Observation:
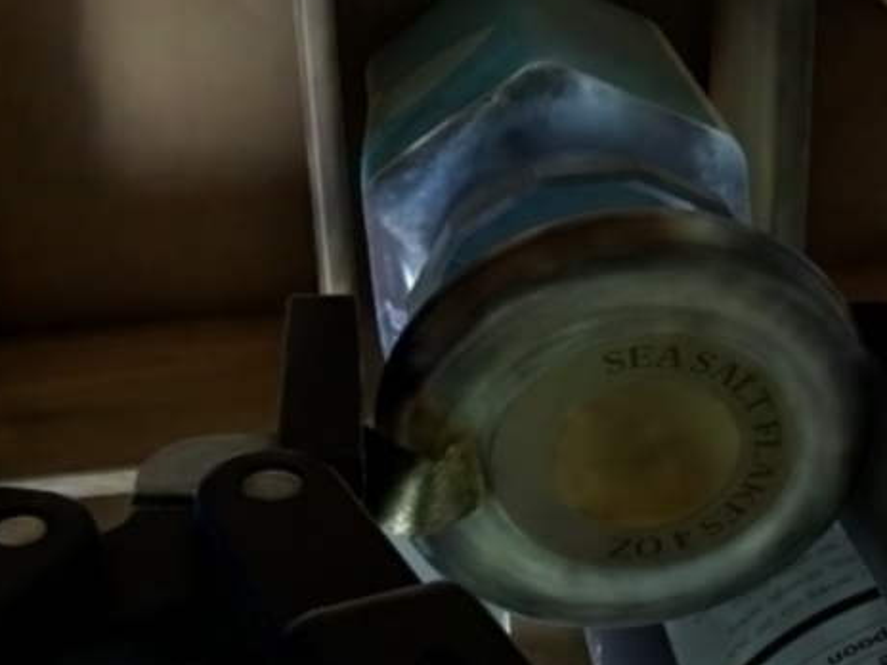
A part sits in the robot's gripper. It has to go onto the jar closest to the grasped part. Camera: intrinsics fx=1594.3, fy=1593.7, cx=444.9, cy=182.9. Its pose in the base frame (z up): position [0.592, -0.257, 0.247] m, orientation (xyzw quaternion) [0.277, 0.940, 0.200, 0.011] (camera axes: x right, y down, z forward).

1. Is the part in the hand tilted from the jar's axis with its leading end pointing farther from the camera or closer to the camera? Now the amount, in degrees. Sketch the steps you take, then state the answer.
Leading end at (620, 413)
10 mm back along its center line: (637, 480)
If it were straight, that would be at (640, 467)
The difference has a component of 12.1 px farther from the camera
At about 8.75 px/mm, that's 12.1 / 8.75 = 1.4 mm
Its tail end leans asin(1.4 / 10) = 8° that way, so its leading end points closer to the camera
So: 8 deg closer
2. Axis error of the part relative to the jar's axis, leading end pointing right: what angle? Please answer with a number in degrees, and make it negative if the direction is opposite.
4
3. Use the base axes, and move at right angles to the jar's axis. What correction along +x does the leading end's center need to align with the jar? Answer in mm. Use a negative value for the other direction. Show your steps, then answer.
Move right ≈ -0.1 mm, along [-0.98, 0.21, 0.00]
Move farther from the camera ≈ 5.3 mm, along [0.21, 0.98, 0.00]
x: -0.1 × -0.98 + 5.3 × 0.21 = 1.2 mm
So: 1.2
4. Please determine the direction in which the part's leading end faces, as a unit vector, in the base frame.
[-0.10, -0.12, -0.99]
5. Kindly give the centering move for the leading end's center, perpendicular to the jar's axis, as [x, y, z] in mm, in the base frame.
[1.2, 5.2, 0.0]
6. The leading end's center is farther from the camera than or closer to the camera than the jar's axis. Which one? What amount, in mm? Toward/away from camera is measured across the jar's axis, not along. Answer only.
5.3 mm closer
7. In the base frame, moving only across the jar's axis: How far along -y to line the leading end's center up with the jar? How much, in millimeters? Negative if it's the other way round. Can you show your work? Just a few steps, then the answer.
Move right ≈ -0.1 mm, along [-0.98, 0.21, 0.00]
Move farther from the camera ≈ 5.3 mm, along [0.21, 0.98, 0.00]
y: -0.1 × 0.21 + 5.3 × 0.98 = 5.2 mm
So: -5.2
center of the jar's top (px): (593, 342)
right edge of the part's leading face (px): (861, 339)
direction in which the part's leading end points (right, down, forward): [-0.07, -0.52, 0.85]
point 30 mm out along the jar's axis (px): (646, 485)
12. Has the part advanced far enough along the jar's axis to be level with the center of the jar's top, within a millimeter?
no
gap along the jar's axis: 24.4 mm
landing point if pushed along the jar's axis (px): (580, 304)
